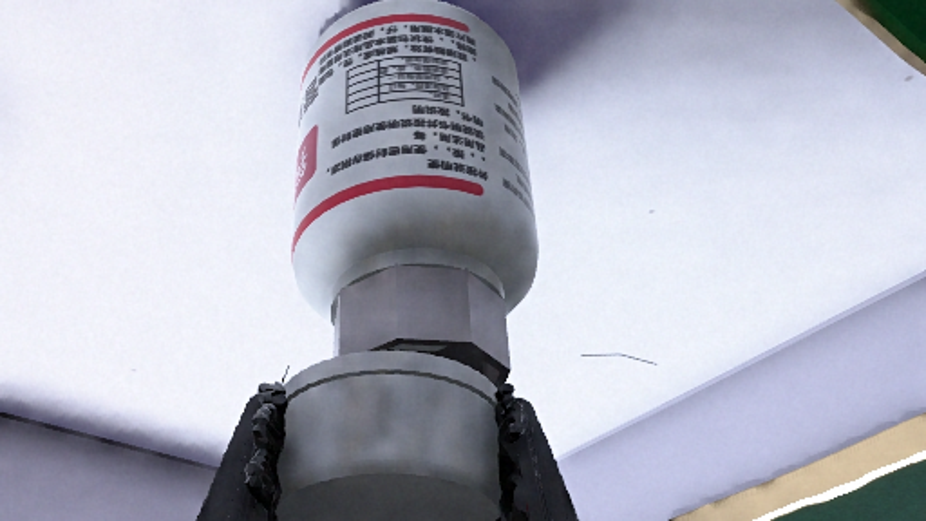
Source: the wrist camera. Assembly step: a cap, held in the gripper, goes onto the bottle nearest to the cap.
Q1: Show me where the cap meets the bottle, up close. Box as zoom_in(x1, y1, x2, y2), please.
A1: zoom_in(230, 141, 610, 521)
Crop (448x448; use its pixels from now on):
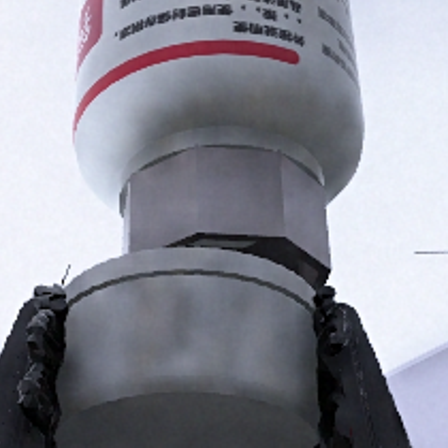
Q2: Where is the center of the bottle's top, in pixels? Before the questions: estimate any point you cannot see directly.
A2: (225, 286)
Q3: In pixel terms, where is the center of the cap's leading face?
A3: (189, 314)
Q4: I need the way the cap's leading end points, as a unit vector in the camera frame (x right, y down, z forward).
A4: [-0.02, -0.81, 0.59]
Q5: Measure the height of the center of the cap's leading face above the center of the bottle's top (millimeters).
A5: 3.5
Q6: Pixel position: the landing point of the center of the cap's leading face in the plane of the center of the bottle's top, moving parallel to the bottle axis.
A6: (189, 286)
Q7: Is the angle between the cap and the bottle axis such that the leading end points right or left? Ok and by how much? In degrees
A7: 2° right
